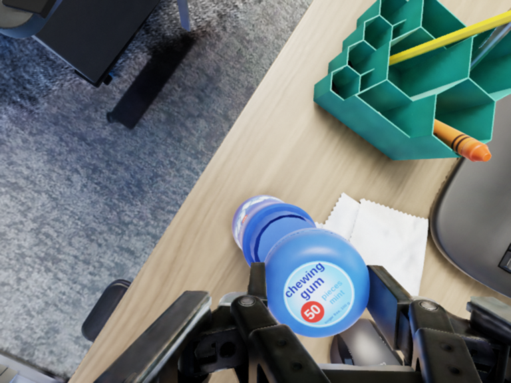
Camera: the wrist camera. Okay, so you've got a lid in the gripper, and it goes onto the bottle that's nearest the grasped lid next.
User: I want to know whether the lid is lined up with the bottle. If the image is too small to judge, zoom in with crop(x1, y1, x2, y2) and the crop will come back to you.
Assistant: crop(210, 180, 380, 350)
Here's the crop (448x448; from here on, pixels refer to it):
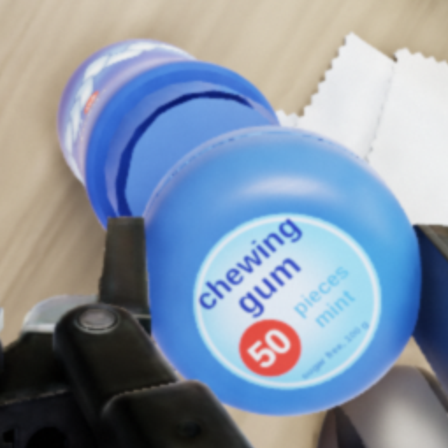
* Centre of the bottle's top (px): [209, 182]
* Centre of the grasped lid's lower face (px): [269, 254]
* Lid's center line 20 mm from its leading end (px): [284, 301]
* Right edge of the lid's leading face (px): [405, 258]
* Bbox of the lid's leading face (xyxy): [138, 124, 404, 377]
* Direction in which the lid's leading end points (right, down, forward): [0.04, -0.16, 0.99]
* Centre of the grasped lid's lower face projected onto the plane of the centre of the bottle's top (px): [214, 200]
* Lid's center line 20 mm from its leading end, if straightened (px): [308, 292]

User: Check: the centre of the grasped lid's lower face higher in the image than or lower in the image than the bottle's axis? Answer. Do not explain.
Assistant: Lower

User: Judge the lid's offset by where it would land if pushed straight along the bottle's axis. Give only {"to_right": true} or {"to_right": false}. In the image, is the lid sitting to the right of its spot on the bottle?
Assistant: {"to_right": true}

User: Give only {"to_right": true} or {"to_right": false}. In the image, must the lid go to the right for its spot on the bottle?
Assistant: {"to_right": false}

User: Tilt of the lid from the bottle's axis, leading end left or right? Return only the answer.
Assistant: Right

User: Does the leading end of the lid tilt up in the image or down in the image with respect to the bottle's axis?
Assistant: Up

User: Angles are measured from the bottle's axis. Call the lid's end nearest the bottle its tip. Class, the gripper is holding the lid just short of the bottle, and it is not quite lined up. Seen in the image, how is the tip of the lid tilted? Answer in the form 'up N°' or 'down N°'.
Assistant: up 5°
